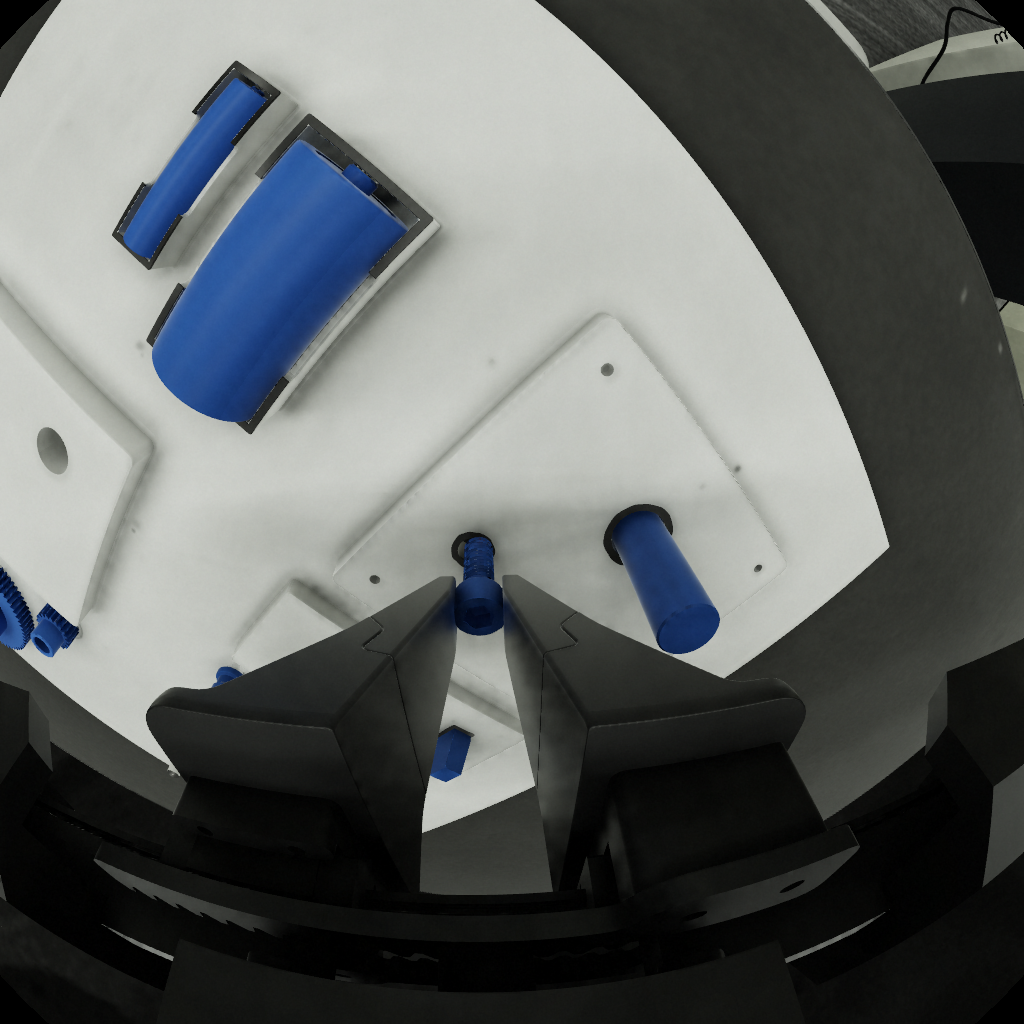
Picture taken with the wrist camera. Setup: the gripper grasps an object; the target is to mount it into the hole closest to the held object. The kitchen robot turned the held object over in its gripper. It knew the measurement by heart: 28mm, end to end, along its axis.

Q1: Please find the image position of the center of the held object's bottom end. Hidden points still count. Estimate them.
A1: (478, 548)
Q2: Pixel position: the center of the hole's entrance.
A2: (473, 550)
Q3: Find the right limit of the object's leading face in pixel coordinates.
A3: (492, 548)
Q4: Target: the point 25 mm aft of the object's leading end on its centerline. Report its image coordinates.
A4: (479, 608)
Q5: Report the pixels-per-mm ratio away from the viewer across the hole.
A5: 2.8
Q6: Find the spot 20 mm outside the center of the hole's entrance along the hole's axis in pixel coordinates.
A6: (473, 595)
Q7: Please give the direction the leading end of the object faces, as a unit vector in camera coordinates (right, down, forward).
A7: [-0.06, -0.52, 0.85]
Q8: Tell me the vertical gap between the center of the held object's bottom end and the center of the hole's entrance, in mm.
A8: 2 mm
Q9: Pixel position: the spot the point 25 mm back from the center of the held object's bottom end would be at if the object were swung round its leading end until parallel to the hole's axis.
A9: (479, 607)
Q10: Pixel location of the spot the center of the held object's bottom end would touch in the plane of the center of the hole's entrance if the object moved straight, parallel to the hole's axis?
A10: (478, 544)
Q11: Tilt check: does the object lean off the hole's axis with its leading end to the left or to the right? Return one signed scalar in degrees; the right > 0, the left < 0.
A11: 0
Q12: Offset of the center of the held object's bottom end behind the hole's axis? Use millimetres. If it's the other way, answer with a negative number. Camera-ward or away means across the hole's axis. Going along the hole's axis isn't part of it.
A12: -2
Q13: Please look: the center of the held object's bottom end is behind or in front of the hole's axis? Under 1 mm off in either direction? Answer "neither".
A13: In front
